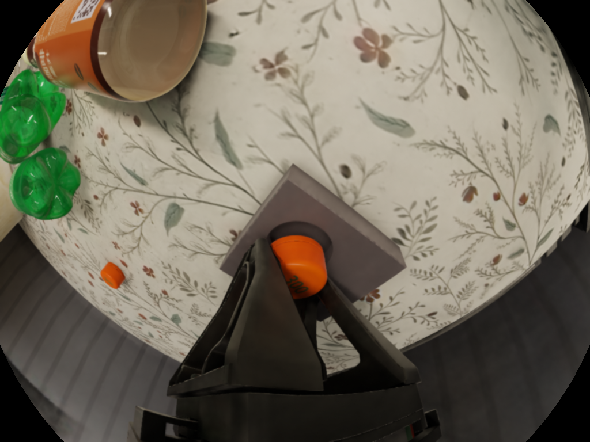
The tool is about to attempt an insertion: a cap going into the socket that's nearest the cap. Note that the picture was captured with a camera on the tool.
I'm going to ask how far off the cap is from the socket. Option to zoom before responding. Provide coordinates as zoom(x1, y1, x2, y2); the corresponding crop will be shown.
zoom(250, 190, 370, 310)
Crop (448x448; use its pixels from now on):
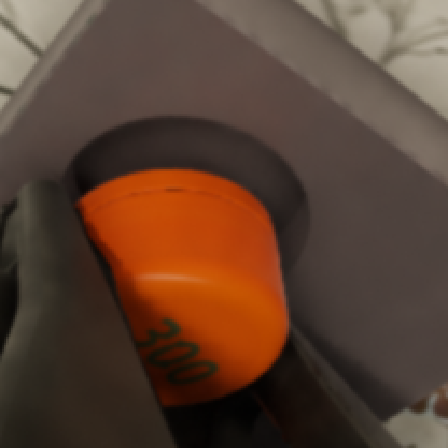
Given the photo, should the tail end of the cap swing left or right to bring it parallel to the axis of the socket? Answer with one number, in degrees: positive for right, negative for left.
-10
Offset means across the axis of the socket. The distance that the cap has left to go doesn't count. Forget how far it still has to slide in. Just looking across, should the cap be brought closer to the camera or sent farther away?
closer
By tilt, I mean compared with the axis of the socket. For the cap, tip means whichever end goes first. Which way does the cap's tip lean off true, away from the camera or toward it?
Toward
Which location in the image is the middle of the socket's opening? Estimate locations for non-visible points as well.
[182, 221]
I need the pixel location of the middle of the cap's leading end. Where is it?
[165, 248]
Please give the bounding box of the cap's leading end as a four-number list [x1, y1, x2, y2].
[56, 167, 274, 314]
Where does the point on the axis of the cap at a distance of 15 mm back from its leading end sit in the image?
[171, 334]
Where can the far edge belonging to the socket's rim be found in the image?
[168, 305]
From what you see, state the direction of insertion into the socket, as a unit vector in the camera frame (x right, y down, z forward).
[0.11, -0.55, 0.82]
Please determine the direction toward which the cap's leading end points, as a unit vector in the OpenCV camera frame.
[-0.05, -0.62, 0.78]
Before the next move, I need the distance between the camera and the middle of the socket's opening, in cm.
11.7 cm
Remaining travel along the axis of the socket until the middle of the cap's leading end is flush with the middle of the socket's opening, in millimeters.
5.0 mm
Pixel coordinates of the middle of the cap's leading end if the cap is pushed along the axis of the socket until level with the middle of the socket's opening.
[169, 224]
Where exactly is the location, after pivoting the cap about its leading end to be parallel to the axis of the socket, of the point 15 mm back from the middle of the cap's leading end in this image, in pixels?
[151, 328]
